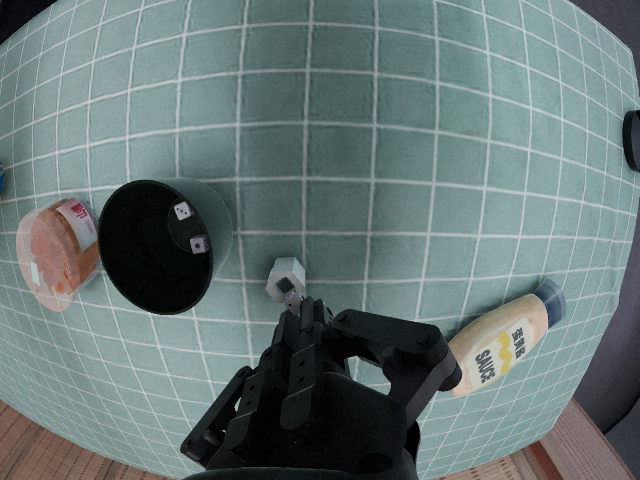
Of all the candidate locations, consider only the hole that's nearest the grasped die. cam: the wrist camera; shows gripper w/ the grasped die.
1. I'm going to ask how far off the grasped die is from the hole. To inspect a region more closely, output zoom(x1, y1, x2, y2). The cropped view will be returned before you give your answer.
zoom(250, 230, 350, 330)
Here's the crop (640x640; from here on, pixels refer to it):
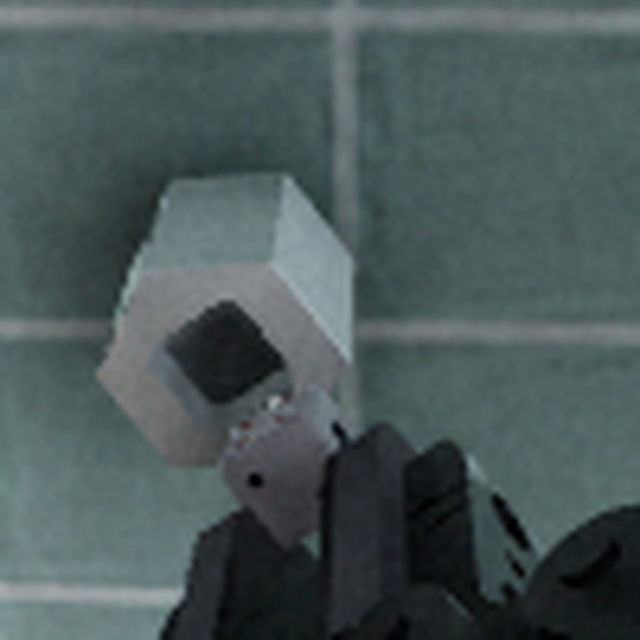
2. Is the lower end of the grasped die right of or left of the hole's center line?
Right
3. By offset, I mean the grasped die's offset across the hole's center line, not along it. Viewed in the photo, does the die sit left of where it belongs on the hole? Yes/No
No
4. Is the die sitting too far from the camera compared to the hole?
Yes
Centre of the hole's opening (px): (220, 369)
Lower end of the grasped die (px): (302, 443)
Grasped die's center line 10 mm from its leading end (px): (291, 482)
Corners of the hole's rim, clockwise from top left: (139, 355), (232, 294), (302, 382), (210, 440)
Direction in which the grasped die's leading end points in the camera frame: [0.03, -0.19, 0.98]
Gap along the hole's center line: 2.2 mm
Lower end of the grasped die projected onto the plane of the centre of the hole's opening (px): (303, 434)
